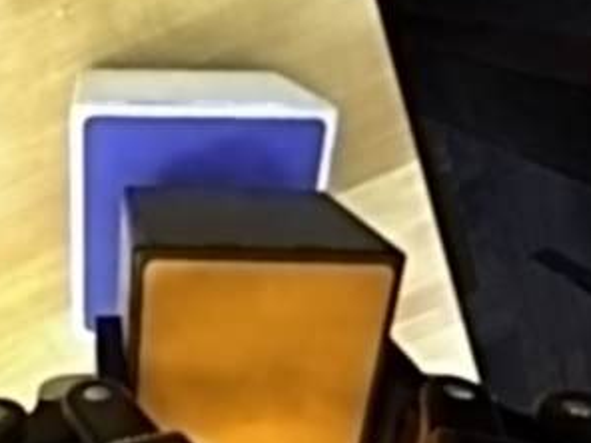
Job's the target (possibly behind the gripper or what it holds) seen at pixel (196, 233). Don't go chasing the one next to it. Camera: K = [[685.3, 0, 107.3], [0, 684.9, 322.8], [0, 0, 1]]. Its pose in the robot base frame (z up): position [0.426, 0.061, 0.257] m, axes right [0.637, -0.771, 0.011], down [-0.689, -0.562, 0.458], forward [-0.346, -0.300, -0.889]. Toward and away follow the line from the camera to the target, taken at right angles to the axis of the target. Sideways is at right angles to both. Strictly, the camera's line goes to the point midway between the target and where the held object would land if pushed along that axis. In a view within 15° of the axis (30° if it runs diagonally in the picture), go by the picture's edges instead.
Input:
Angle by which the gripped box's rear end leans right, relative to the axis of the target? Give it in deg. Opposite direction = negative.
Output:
1
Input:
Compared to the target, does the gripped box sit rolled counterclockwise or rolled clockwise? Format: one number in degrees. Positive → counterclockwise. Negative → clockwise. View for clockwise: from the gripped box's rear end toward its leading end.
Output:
-1
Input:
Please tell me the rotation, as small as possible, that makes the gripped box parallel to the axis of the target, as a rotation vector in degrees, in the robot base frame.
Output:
[2, -2, 0]
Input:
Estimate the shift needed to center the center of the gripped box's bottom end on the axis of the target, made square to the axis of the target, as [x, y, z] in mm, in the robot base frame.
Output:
[5.3, 10.5, 0.0]
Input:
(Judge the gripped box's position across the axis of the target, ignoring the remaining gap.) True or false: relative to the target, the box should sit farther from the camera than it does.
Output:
False
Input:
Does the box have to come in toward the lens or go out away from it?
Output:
in
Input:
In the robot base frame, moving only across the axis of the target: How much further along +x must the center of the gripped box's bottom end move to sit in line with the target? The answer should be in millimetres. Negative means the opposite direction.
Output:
5.3
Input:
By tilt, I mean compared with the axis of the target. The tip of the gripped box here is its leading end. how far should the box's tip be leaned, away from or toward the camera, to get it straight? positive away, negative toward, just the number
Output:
-3°
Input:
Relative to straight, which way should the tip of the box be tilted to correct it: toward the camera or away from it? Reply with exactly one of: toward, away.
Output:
toward
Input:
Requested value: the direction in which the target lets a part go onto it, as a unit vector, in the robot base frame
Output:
[0.00, 0.00, -1.00]
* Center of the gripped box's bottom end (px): x=215, y=281
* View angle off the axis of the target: 21°
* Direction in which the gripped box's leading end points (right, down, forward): [-0.01, -0.41, 0.91]
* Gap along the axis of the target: 9.8 mm
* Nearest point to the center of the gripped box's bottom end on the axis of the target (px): x=201, y=245
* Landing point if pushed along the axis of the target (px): x=210, y=268
